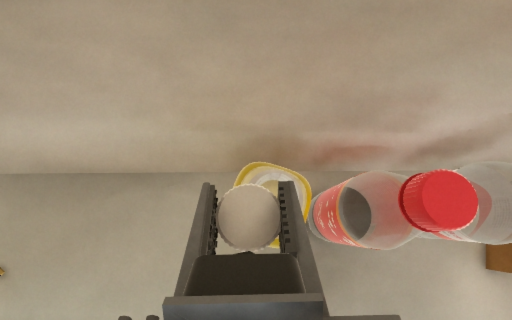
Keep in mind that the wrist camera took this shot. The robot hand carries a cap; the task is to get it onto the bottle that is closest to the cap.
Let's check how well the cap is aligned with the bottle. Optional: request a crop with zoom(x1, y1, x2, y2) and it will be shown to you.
zoom(160, 130, 350, 320)
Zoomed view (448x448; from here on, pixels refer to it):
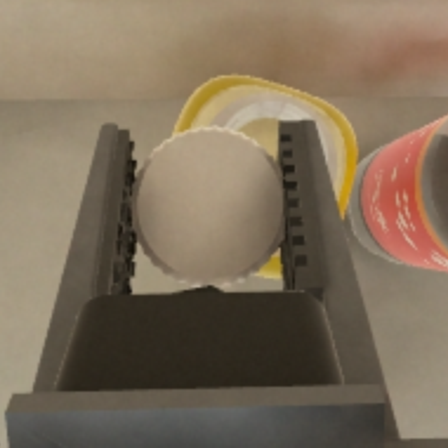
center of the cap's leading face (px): [210, 212]
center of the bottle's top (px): [272, 155]
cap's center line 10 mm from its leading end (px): [210, 206]
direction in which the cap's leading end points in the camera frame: [-0.01, 0.31, 0.95]
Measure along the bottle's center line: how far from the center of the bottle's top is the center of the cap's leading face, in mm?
Hard to tell from nearly end-on: about 1 to 18 mm. A look from the side would help.
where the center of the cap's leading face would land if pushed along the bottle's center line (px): [210, 213]
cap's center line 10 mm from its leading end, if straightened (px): [210, 211]
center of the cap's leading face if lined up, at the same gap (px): [277, 150]
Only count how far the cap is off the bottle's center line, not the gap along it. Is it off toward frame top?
No
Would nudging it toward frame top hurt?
No
